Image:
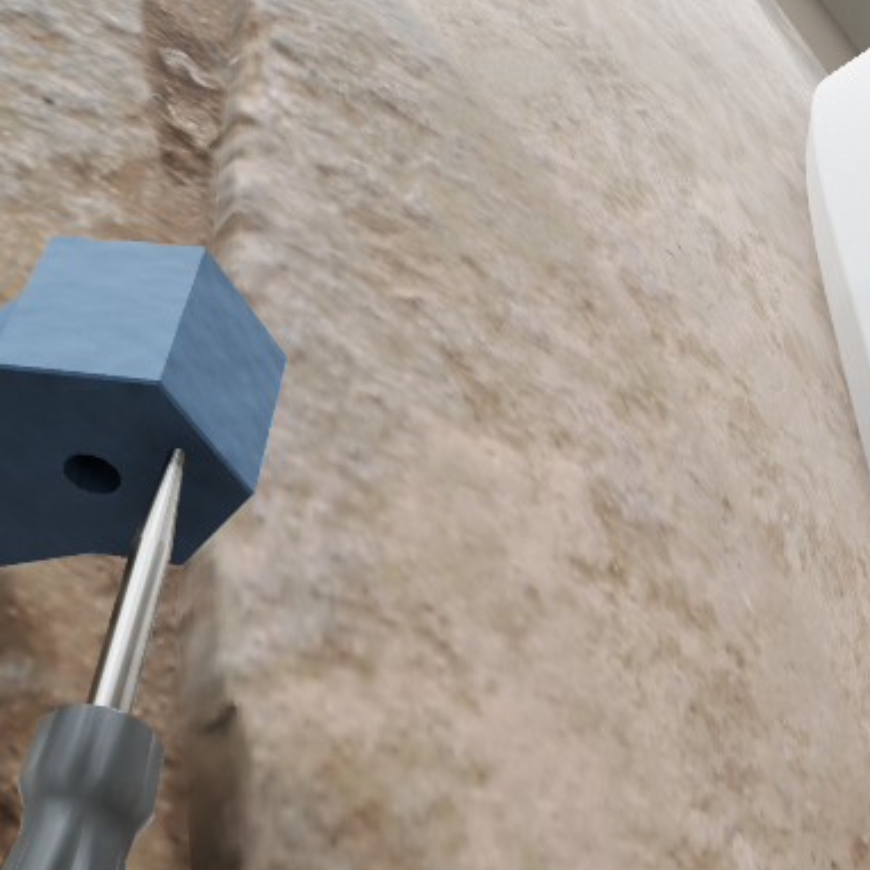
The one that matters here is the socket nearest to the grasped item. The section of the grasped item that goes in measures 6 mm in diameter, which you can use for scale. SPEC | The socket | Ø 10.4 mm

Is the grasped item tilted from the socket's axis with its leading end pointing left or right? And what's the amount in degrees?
1° left
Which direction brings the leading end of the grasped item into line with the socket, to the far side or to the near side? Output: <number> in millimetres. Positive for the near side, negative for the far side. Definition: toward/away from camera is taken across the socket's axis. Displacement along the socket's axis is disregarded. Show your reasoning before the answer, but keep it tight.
Leading end at [177, 452], socket at [92, 474]
Gap along the axis ≈ 1.4 mm
Pushed straight in, it lands at [179, 446]
Its miss has a component of 54.6 px to the near side
Scale that way ≈ 3.71 px/mm
Offset = 54.6 / 3.71 = 14.7 mm
So: -14.7
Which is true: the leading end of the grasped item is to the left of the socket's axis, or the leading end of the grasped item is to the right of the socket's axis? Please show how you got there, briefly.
Leading end at [177, 452], socket at [92, 474]
Gap along the axis ≈ 1.4 mm
Pushed straight in, it lands at [179, 446]
Its miss has a component of 74.0 px right
Scale that way ≈ 6.09 px/mm
Offset = 74.0 / 6.09 = 12.2 mm
So: Right
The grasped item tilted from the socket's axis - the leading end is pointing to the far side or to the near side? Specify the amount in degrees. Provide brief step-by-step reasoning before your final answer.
Leading end at [177, 452]
50 mm back along its center line: [106, 720]
If it were straight, that would be at [92, 735]
The difference has a component of 17.0 px to the near side
At about 3.02 px/mm, that's 17.0 / 3.02 = 5.6 mm
Its tail end leans asin(5.6 / 50) = 6° that way, so its leading end points to the far side
So: 6° to the far side
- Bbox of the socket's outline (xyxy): [63, 454, 121, 494]
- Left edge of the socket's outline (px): [62, 464]
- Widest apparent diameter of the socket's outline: 60 px
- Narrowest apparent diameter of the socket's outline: 35 px
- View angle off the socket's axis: 54°
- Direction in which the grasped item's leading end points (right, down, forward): [0.16, -0.71, 0.68]
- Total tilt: 7°
